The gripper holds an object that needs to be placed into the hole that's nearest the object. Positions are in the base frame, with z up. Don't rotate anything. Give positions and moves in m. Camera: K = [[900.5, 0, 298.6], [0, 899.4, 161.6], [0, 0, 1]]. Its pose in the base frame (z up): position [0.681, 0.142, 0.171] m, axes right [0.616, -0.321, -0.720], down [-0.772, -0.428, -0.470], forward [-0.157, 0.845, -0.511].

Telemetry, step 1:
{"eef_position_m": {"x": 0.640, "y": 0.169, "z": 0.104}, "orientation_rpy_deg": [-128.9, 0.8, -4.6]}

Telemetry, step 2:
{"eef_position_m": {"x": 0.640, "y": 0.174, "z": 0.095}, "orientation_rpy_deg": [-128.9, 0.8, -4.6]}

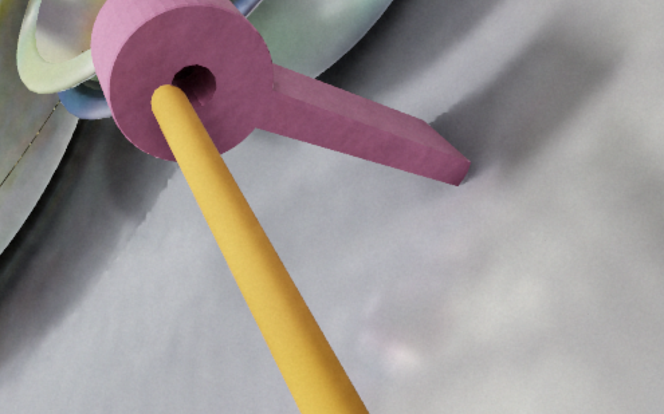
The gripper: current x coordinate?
0.640 m
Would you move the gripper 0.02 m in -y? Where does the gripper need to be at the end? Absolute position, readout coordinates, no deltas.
{"x": 0.640, "y": 0.154, "z": 0.095}
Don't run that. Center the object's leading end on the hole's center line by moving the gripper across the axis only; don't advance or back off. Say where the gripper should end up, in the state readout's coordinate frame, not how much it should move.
{"x": 0.643, "y": 0.174, "z": 0.088}
